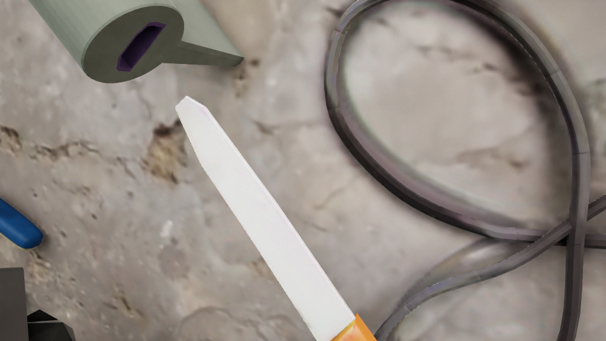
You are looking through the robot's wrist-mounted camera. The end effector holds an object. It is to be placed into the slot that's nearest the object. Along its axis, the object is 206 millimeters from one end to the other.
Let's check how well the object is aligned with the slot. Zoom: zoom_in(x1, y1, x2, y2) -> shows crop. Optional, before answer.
zoom_in(60, 0, 310, 250)
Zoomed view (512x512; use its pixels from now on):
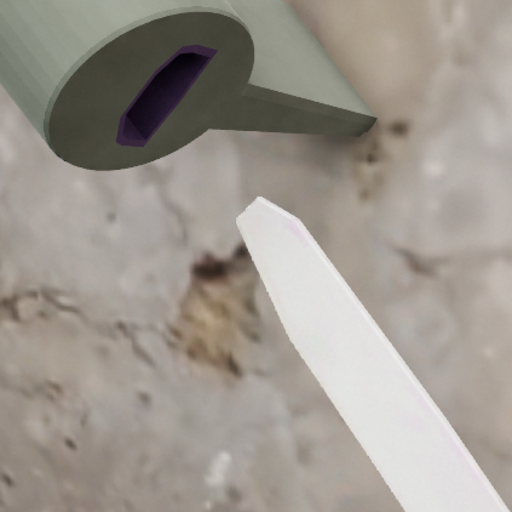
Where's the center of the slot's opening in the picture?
(160, 97)
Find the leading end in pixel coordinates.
(247, 207)
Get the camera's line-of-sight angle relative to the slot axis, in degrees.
60 degrees
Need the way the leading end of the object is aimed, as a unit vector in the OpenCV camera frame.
[-0.56, -0.83, -0.01]
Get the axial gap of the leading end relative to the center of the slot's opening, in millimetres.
18.1 mm
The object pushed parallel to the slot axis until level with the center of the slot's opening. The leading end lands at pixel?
(185, 126)
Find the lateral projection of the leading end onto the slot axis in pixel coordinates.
(229, 186)
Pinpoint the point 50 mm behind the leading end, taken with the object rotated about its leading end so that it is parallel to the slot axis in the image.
(421, 431)
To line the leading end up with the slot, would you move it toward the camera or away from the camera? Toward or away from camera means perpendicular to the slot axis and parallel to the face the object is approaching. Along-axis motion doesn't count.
Toward
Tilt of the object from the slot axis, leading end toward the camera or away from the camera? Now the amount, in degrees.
Toward, 1 degree
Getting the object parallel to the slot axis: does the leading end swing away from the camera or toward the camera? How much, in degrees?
Away, 1 degree
